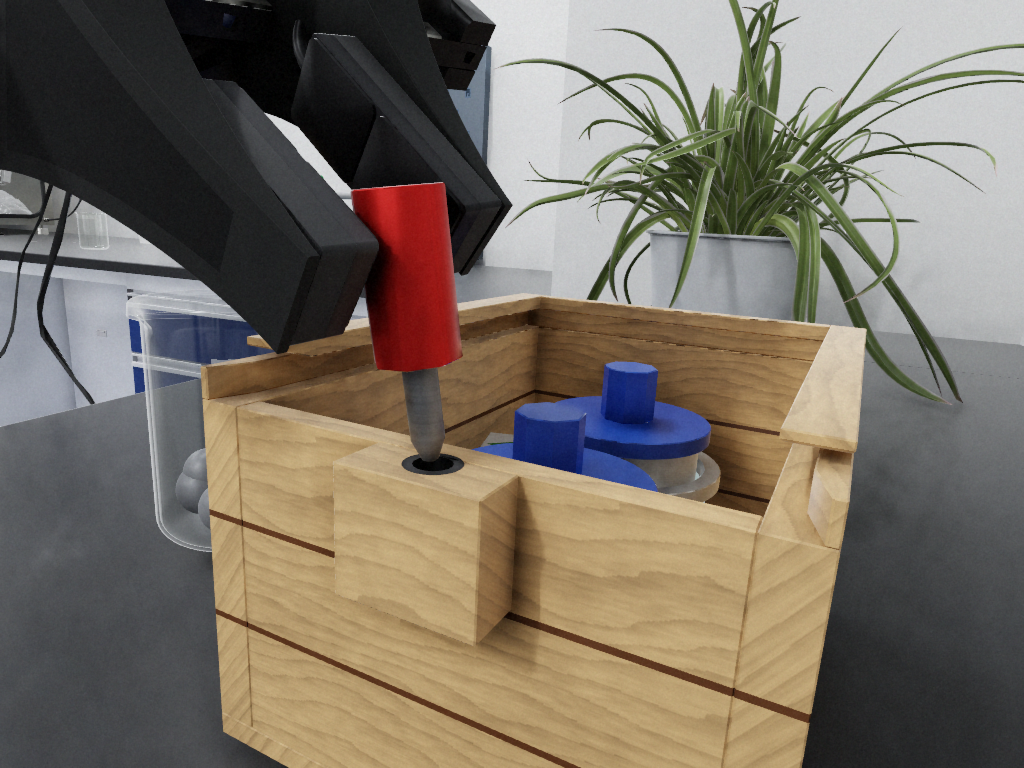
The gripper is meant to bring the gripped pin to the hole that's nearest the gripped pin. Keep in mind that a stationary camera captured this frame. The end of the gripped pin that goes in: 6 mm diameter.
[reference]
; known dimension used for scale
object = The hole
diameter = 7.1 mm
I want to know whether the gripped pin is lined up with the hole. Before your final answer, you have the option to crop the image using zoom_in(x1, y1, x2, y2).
zoom_in(320, 260, 590, 530)
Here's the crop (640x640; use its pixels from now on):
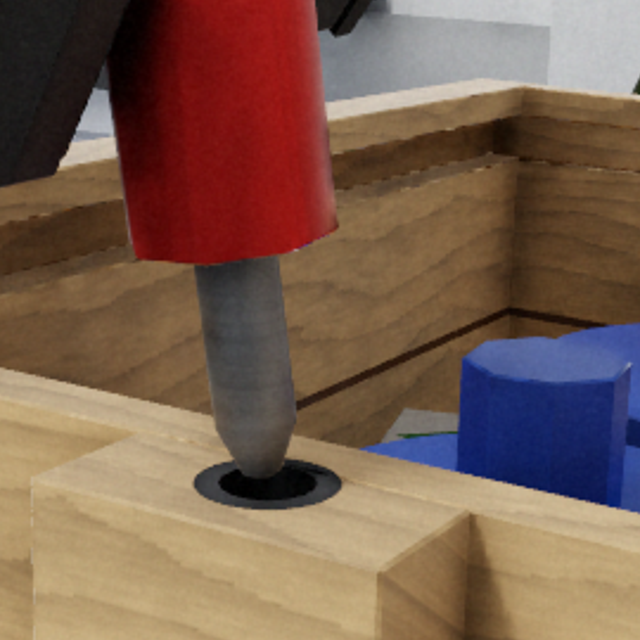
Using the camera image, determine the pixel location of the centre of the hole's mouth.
[268, 482]
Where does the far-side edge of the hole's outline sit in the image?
[268, 465]
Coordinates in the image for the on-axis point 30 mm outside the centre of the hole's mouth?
[277, 77]
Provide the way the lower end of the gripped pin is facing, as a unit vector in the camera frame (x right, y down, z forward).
[0.08, 0.95, 0.29]
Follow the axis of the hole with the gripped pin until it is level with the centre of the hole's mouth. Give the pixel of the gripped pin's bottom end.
[261, 484]
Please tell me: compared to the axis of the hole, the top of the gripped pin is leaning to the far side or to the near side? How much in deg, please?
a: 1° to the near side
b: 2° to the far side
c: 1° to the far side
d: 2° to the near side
d
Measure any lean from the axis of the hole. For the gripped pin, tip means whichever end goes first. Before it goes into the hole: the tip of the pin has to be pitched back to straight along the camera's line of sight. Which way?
Toward the lens
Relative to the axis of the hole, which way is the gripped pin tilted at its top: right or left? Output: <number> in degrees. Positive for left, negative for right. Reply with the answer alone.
8
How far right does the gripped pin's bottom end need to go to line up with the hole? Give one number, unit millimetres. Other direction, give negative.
0.5
